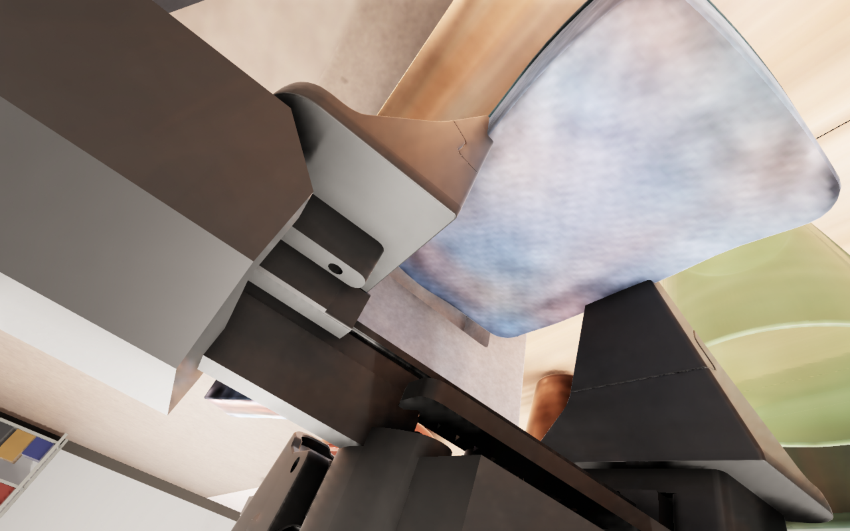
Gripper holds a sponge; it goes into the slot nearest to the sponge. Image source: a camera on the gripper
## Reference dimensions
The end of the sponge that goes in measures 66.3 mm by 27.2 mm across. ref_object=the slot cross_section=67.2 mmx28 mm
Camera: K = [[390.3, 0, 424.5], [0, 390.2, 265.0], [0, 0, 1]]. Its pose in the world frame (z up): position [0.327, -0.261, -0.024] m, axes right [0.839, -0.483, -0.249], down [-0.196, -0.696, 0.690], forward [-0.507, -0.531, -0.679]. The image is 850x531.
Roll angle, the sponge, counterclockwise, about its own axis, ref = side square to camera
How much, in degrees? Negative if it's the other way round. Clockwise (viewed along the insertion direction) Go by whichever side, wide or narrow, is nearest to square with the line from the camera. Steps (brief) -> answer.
Across its leading end, its midline runs from (397, 238) to (495, 311)
Square to the camera, that would run from (412, 224) to (485, 329)
So it's rolled about 26° counterclockwise
Final answer: 26
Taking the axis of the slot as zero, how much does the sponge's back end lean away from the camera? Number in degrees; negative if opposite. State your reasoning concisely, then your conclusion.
If it were straight, the sponge would be seen about 51° from end-on
It's seen about 45° from end-on
Its back end leans 51 - 45 = 6° closer to the camera, so its leading end points farther from the camera
Final answer: -6
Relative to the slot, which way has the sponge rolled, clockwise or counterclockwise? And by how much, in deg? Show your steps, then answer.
Across its leading end, its midline runs from (397, 238) to (495, 311)
Matched to the slot, that would run from (396, 240) to (496, 309)
So it's rolled about 2° clockwise
Final answer: clockwise, 2°
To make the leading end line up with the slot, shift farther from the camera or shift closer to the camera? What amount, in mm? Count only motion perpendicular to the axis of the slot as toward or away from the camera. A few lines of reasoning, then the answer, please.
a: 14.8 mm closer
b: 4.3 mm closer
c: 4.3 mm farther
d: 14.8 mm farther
Leading end at (448, 276), slot at (438, 282)
Gap along the axis ≈ 10.0 mm
Pushed straight in, it lands at (432, 285)
Its miss has a component of 6.6 px closer to the camera
Scale that way ≈ 1.53 px/mm
Offset = 6.6 / 1.53 = 4.3 mm
Final answer: c
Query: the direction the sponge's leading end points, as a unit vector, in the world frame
[-0.90, -0.42, -0.07]
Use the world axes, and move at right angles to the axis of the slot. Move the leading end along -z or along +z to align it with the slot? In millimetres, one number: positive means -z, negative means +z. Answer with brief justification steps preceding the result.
Move down in the image ≈ 0.1 mm, along [0.29, -0.81, 0.50]
Move farther from the camera ≈ 4.3 mm, along [0.17, -0.47, -0.87]
z: 0.1 × 0.5 + 4.3 × -0.87 = -3.7 mm
Final answer: 3.7
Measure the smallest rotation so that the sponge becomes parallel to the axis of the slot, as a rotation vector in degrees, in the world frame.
[-1, 4, -5]
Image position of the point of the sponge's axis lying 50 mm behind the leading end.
(541, 213)
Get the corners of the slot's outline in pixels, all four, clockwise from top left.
(389, 214), (495, 301), (487, 350), (366, 258)
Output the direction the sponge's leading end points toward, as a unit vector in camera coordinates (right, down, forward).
[-0.54, 0.42, 0.73]
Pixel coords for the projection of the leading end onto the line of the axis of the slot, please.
(454, 273)
